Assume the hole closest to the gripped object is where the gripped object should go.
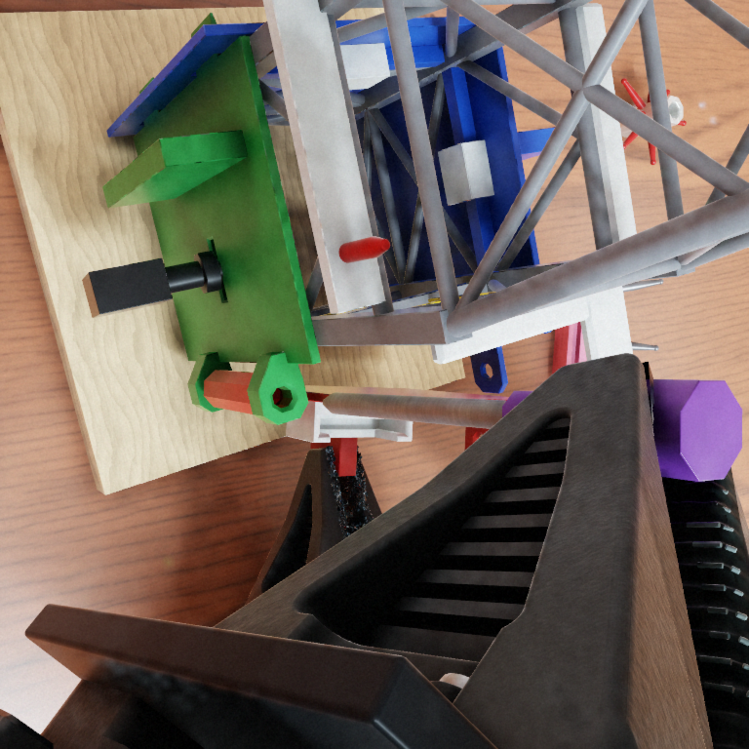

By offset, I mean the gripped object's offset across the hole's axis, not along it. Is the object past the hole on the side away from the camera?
No

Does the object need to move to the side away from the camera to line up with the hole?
Yes

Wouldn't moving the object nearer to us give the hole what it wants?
No
